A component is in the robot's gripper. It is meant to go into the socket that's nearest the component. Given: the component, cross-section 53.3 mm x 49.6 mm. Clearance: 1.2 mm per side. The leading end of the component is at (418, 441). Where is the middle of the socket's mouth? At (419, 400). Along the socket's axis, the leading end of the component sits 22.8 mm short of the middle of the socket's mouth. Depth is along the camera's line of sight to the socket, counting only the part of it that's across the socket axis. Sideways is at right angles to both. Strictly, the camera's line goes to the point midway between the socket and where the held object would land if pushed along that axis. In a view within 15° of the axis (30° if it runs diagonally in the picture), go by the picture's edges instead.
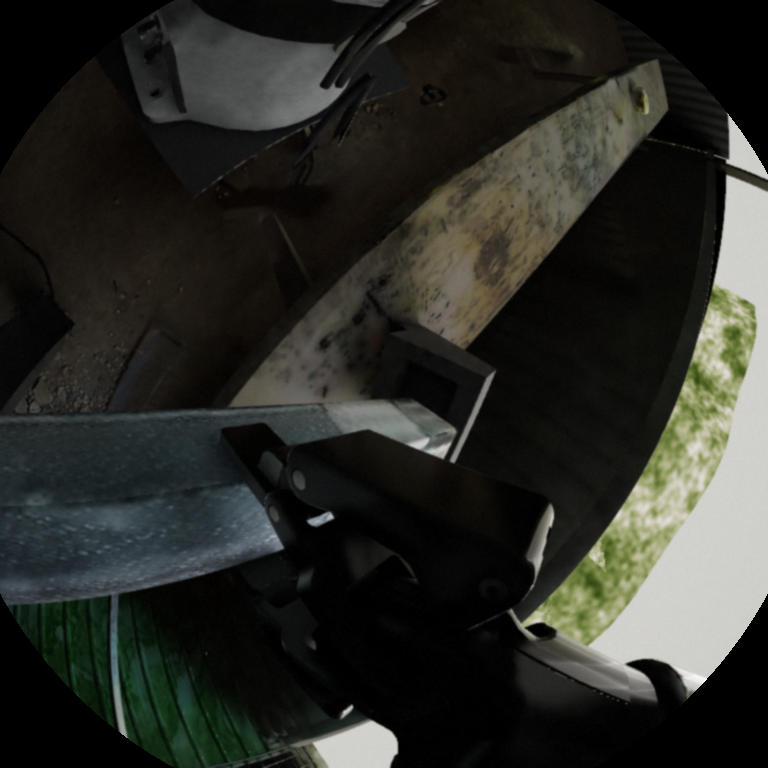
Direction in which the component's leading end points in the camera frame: [0.64, 0.00, 0.77]

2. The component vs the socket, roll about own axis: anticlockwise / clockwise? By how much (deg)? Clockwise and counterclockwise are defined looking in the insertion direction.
0°
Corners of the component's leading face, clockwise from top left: (408, 396), (458, 429), (428, 486), (384, 451)

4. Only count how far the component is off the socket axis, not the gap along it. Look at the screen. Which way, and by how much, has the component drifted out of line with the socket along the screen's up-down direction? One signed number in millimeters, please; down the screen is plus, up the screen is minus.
+26.8 mm

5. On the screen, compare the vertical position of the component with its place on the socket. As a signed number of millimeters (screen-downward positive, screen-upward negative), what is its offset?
+26.8 mm
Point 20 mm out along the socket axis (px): (407, 407)
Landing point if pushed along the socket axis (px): (431, 431)
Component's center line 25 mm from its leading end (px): (399, 447)
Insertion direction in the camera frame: [0.55, -0.22, 0.81]

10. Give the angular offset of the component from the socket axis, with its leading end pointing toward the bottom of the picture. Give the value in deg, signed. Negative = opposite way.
14
